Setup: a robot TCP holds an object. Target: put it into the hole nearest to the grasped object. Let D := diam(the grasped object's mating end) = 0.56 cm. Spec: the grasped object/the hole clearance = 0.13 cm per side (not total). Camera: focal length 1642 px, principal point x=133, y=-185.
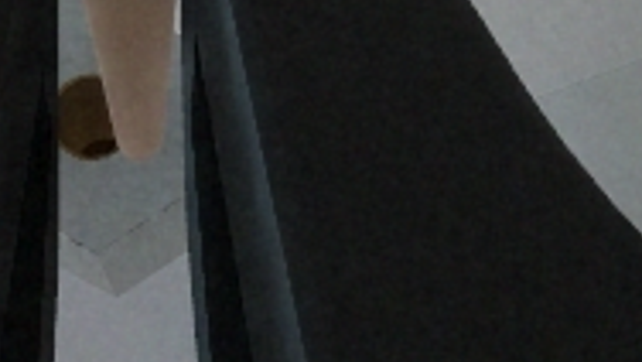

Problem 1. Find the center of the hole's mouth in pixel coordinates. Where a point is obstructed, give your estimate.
x=91, y=116
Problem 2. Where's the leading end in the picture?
x=140, y=138
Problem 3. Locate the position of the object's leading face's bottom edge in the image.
x=140, y=162
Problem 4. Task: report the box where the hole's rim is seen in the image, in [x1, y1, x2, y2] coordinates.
[53, 78, 130, 156]
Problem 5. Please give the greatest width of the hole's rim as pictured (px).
80 px
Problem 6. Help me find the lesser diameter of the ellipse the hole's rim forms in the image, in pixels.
77 px
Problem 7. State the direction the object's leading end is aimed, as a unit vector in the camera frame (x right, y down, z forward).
[0.02, 0.35, 0.94]
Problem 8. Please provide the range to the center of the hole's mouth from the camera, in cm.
17.6 cm
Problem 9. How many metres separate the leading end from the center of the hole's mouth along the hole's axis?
Unclear from nearly end-on: probably 0.0050 to 0.0240 m. A side view would settle it.
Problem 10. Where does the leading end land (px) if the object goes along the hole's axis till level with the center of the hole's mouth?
x=143, y=162
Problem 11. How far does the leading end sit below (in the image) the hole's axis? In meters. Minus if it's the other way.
0.0048
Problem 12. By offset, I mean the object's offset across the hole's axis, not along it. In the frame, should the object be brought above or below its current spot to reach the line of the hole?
Above
